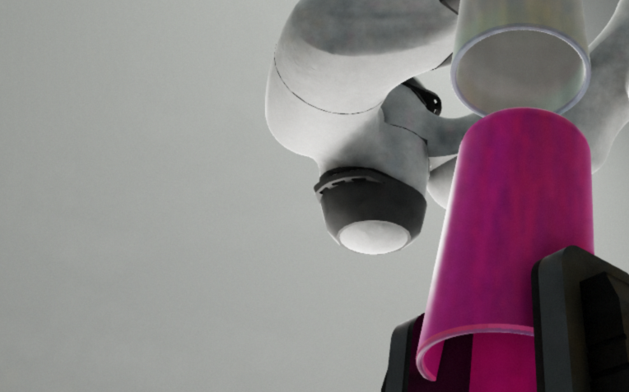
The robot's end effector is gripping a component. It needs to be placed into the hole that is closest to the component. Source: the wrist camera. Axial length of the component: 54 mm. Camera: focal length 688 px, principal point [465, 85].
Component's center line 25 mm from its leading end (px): [522, 235]
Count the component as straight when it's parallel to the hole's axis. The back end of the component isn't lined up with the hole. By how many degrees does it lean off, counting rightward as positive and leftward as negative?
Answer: -3°
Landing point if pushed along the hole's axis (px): [522, 74]
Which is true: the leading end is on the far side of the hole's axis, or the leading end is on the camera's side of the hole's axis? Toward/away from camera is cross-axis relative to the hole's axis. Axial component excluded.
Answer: Camera's side
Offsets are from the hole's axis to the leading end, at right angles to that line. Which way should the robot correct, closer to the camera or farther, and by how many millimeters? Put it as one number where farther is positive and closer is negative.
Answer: +1.5 mm
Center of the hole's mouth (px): [520, 78]
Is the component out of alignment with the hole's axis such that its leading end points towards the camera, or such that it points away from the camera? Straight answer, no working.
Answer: Away
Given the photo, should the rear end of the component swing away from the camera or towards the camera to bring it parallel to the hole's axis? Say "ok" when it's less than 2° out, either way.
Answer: ok
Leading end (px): [525, 143]
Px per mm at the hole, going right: 3.9
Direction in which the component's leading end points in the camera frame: [0.08, -0.70, 0.71]
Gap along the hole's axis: 22.5 mm
